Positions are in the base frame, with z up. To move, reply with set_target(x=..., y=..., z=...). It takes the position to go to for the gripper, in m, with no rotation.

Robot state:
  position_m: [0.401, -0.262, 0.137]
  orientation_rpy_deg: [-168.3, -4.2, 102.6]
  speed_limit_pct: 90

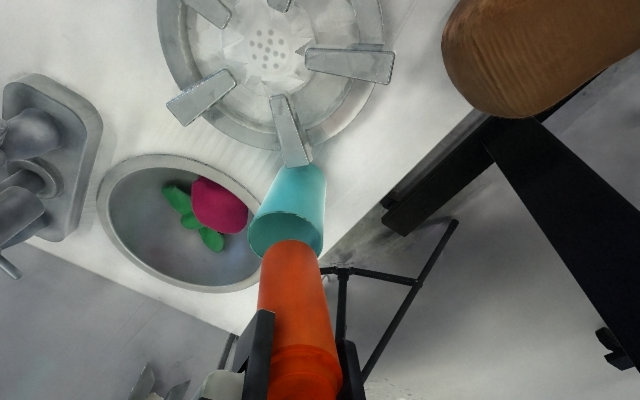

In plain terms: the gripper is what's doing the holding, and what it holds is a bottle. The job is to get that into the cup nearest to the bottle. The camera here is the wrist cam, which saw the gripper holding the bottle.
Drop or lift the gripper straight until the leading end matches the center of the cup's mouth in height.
set_target(x=0.401, y=-0.262, z=0.128)
